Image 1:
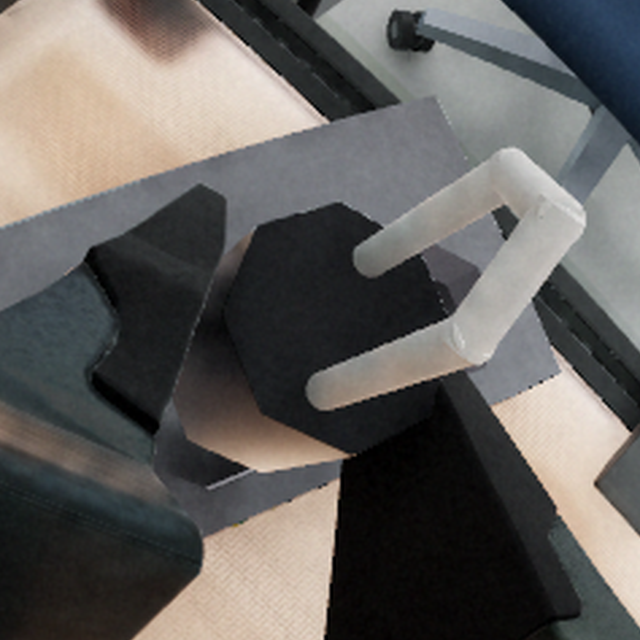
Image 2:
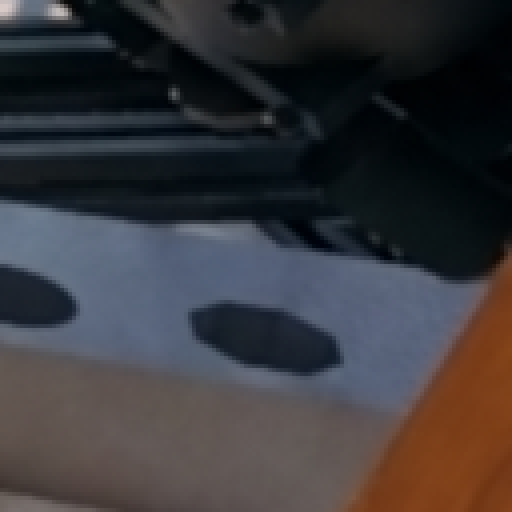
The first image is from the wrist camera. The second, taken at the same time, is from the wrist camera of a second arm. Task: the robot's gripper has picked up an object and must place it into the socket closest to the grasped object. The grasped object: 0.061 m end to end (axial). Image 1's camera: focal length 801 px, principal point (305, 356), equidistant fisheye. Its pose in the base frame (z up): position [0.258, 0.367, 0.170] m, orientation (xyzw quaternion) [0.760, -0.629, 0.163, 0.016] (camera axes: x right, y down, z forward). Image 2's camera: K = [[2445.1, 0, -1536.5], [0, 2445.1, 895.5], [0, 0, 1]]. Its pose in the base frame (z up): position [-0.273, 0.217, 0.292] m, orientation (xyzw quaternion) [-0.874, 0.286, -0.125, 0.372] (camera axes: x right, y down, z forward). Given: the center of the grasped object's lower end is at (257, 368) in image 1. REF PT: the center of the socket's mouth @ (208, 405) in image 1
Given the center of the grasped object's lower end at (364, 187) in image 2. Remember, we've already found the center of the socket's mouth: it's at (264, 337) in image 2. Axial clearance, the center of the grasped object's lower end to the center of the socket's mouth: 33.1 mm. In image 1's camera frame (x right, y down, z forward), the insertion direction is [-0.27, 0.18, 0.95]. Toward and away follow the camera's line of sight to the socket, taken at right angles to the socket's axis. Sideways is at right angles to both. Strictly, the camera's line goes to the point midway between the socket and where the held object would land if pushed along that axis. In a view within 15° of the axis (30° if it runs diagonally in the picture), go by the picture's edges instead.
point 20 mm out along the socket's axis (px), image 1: (228, 389)
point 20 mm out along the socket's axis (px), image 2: (317, 248)
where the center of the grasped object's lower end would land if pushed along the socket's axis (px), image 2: (275, 338)
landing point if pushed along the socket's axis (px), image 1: (218, 399)
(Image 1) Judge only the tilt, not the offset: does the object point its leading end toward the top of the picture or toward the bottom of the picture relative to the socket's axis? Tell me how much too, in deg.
2° down
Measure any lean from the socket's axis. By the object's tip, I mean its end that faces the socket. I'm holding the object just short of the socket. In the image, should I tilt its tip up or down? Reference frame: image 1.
Up
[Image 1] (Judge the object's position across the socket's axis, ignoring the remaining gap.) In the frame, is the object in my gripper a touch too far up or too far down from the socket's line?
up
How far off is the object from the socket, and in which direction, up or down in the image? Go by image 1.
1.1 mm up
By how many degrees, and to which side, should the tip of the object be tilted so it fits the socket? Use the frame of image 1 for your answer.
9° to the right
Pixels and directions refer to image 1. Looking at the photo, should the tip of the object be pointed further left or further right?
It should be pointed further right.
